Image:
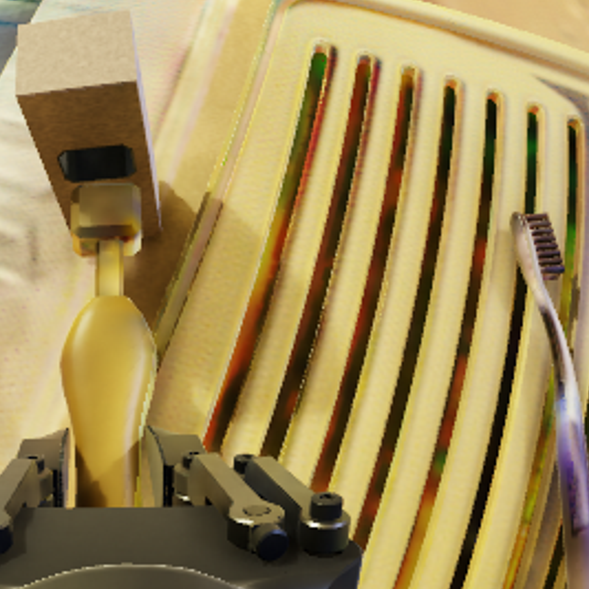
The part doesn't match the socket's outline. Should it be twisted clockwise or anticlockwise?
anticlockwise

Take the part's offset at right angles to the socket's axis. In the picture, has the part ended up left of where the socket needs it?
No

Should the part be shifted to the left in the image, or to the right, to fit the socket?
It should be shifted to the left.

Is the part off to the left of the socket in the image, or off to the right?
It's off to the right.

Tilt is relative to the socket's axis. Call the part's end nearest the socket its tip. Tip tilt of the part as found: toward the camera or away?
As found, the tip is tilted 2° away from the camera.

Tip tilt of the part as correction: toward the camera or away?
As correction, the tip should be tilted 2° toward the camera.

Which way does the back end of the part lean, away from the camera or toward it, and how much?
Toward the camera, 2 degrees.

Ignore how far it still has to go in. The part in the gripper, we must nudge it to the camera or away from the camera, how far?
To the camera, 6.3 mm.

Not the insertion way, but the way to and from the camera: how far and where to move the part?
6.3 mm closer to the camera

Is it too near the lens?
No
